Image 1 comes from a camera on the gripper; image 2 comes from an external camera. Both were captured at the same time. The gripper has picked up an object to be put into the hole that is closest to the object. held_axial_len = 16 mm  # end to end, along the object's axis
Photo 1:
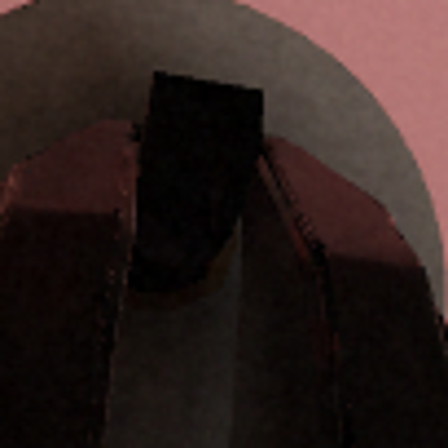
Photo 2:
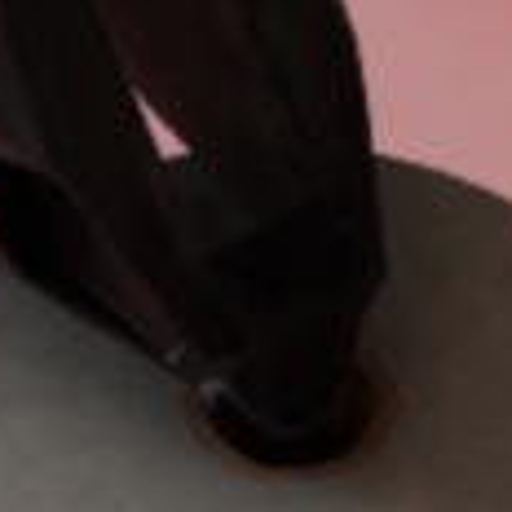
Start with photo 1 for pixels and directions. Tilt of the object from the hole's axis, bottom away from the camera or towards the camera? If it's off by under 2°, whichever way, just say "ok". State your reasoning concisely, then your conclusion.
If it were straight, the object would be seen about 25° from end-on
It's seen about 35° from end-on
Its top leans 35 - 25 = 10° away from the camera, so its bottom points towards the camera
Final answer: towards
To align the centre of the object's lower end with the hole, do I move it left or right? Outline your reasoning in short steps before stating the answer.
Bottom at (176, 217), hole at (155, 225)
Gap along the axis ≈ 3.3 mm
Pushed straight in, it lands at (172, 230)
Its miss has a component of 17.1 px right
Scale that way ≈ 9.91 px/mm
Offset = 17.1 / 9.91 = 1.7 mm
Final answer: left
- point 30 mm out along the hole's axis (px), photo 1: (201, 63)
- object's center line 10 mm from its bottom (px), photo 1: (194, 153)
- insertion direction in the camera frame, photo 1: [-0.18, 0.60, 0.78]
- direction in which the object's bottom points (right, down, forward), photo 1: [-0.21, 0.74, 0.64]
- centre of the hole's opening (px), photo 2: (291, 402)
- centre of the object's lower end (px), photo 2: (271, 381)
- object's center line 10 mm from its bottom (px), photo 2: (283, 306)
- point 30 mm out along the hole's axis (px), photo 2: (290, 114)
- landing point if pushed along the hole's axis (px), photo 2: (271, 409)
